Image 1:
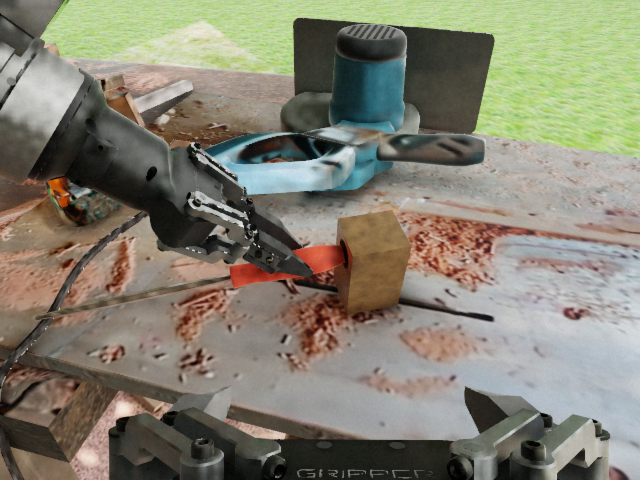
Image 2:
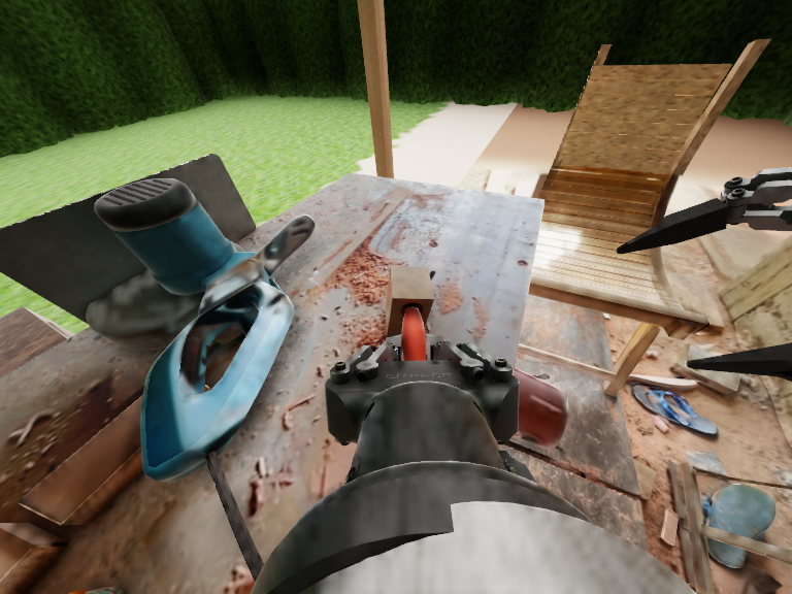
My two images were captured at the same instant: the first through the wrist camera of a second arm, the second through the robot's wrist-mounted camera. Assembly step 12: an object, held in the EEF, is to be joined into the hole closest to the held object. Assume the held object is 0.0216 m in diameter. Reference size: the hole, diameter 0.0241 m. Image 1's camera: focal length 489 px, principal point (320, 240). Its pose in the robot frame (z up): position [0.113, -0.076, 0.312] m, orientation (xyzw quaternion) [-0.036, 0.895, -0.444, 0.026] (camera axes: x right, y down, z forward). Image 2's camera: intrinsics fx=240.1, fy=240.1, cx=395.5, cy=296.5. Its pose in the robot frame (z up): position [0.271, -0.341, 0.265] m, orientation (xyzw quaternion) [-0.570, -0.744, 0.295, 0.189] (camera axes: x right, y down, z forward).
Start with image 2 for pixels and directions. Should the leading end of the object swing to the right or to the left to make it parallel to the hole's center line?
left
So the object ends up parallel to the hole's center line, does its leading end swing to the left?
yes
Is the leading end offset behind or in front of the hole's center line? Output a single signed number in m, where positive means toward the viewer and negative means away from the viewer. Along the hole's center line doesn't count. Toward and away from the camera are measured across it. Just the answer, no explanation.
0.0004
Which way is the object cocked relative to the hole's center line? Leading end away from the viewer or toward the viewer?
toward
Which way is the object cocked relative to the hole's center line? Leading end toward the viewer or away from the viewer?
toward
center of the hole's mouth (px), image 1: (343, 253)
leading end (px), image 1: (342, 253)
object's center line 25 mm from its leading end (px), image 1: (311, 260)
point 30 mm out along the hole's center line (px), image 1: (307, 260)
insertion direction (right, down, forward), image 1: [0.97, -0.16, 0.19]
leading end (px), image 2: (412, 310)
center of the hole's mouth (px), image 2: (411, 310)
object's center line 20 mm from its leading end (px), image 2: (413, 328)
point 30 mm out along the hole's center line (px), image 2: (415, 335)
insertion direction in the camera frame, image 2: [-0.06, -0.75, 0.66]
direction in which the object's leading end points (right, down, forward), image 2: [-0.01, -0.81, 0.58]
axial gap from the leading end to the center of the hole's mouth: 0.0012 m
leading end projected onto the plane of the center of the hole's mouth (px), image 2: (412, 309)
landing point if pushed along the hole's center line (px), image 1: (344, 253)
